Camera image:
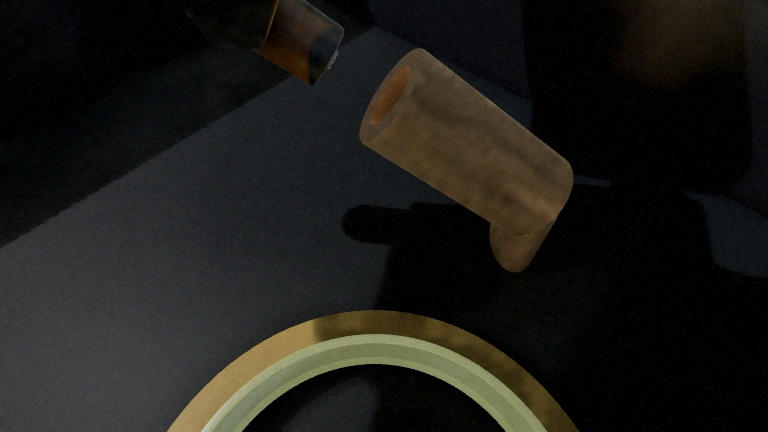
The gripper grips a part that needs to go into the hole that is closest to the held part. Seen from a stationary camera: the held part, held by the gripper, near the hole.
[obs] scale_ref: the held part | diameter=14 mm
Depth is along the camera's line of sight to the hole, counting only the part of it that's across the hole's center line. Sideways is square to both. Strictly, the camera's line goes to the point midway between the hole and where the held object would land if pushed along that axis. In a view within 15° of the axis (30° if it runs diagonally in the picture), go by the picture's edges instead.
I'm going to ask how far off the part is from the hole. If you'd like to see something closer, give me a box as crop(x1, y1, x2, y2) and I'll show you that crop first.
crop(260, 0, 470, 210)
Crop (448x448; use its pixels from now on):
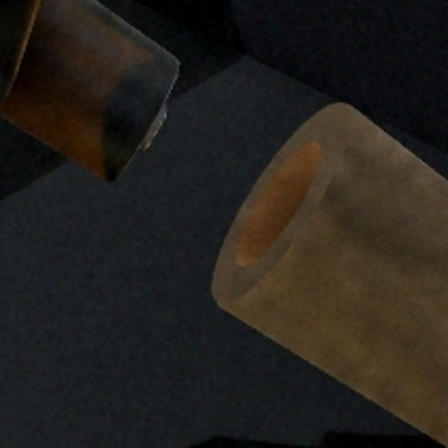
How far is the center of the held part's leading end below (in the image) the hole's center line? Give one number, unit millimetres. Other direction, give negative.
0.8
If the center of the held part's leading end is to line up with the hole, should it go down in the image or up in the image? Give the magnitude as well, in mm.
up, 0.8 mm
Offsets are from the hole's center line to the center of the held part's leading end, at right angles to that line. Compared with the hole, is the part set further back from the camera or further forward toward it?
Further back
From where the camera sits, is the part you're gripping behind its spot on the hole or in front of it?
Behind
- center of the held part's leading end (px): (155, 131)
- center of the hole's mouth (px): (276, 204)
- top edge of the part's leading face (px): (190, 69)
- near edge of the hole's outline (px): (293, 216)
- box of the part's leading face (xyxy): [121, 70, 191, 190]
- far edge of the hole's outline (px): (260, 194)
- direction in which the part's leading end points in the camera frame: [0.82, 0.44, 0.36]
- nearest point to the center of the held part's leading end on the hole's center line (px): (161, 124)
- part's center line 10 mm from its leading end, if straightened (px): (68, 71)
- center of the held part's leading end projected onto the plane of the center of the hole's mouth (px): (268, 208)
